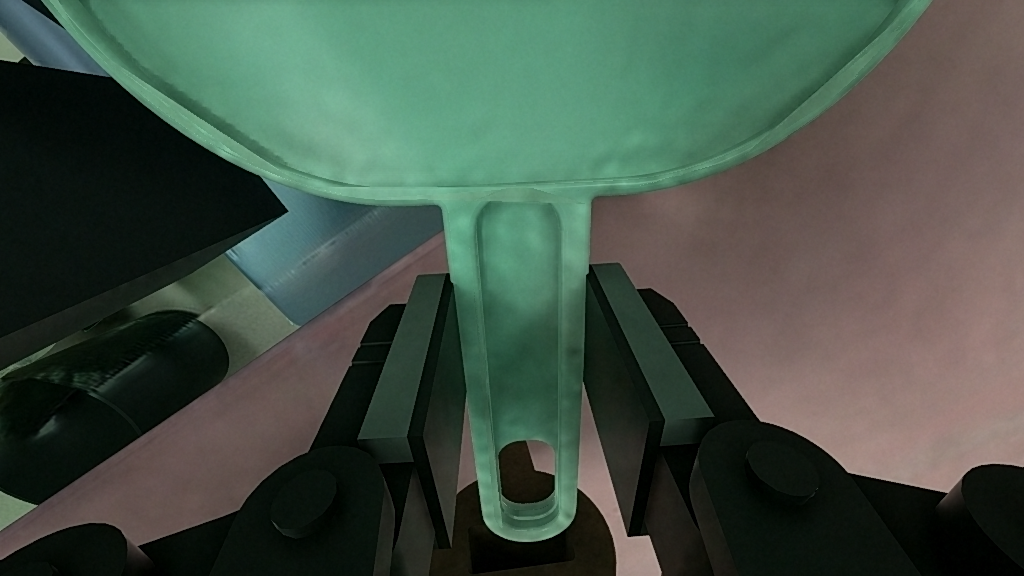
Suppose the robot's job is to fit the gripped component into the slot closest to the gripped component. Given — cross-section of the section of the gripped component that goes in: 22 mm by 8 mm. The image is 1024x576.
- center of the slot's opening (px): (519, 542)
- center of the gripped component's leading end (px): (529, 528)
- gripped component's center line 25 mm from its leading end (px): (526, 449)
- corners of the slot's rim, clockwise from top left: (467, 526), (564, 514), (576, 560), (467, 575)
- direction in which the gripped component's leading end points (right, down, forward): [0.05, 0.92, 0.39]
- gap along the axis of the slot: 8 mm
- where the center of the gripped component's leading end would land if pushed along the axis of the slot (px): (530, 550)
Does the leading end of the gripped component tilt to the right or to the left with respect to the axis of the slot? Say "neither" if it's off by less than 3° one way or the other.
neither
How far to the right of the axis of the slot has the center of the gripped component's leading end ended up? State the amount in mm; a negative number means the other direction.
3
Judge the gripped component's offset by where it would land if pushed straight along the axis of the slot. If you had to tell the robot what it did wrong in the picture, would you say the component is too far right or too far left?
I'd say it's too far right.
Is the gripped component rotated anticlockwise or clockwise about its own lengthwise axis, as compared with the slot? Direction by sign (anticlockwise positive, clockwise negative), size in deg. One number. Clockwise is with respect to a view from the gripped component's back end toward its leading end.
-4
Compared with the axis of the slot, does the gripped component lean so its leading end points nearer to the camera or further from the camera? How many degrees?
1° further
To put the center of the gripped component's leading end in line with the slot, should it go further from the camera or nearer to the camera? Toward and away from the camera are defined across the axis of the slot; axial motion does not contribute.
further
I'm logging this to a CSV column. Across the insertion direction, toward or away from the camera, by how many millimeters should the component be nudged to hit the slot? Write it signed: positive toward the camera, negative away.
-2
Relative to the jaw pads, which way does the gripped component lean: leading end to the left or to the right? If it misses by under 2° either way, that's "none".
none
